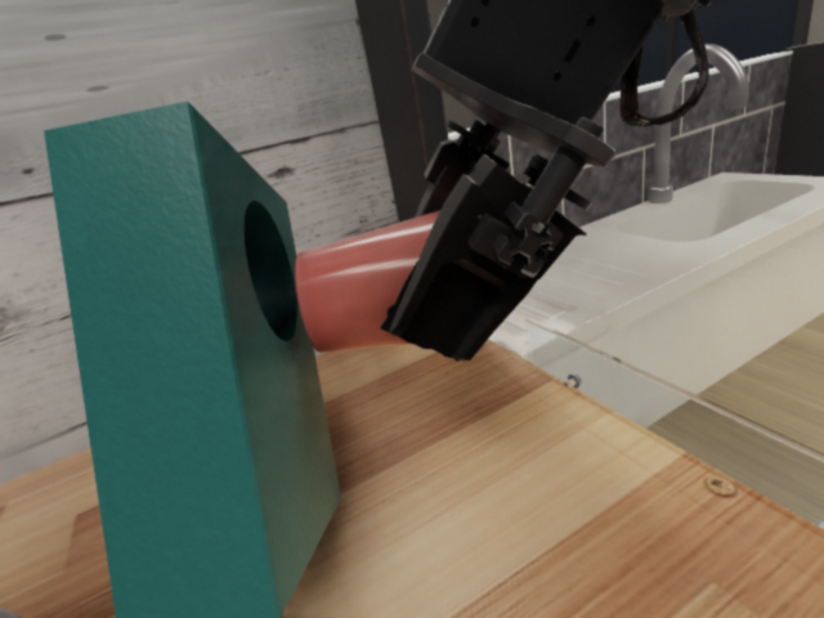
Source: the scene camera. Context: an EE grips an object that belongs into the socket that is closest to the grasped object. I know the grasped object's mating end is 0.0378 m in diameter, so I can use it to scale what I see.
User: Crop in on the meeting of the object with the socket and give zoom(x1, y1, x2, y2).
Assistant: zoom(120, 110, 490, 480)
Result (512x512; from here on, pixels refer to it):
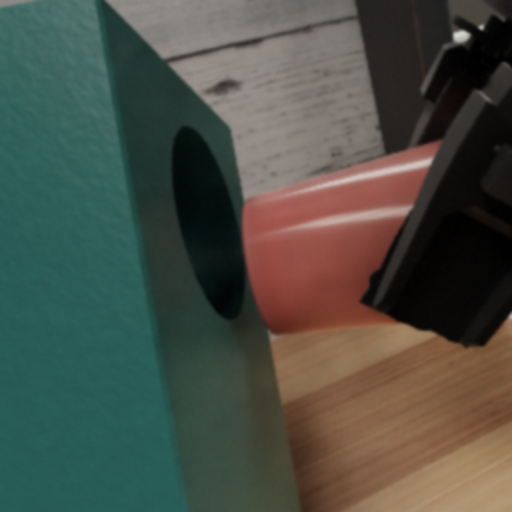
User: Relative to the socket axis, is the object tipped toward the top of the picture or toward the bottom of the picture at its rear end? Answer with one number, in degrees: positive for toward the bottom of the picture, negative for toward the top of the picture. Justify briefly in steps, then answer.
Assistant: Leading end at (263, 266)
20 mm back along its center line: (347, 250)
If it were straight, that would be at (347, 249)
The difference has a component of 0.7 px toward the bottom of the picture
At about 4.3 px/mm, that's 0.7 / 4.3 = 0.2 mm
Its rear end leans asin(0.2 / 20) = 1° that way, so its leading end points toward the top of the picture
So: +1
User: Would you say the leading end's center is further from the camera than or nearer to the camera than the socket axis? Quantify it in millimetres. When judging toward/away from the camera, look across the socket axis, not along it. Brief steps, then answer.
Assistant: Leading end at (263, 266), socket at (212, 224)
Gap along the axis ≈ 7.4 mm
Pushed straight in, it lands at (232, 273)
Its miss has a component of 7.8 px further from the camera
Scale that way ≈ 1.23 px/mm
Offset = 7.8 / 1.23 = 6.3 mm
So: 6.3 mm further
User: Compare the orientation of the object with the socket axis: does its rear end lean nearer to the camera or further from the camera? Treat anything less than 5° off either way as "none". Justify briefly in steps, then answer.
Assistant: If it were straight, the object would be seen about 78° from end-on
It's seen about 77° from end-on
Its rear end leans 78 - 77 = 1° nearer to the camera, so its leading end points further from the camera
So: none
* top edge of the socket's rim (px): (190, 127)
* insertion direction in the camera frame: [-0.98, 0.20, 0.01]
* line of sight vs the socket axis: 74°
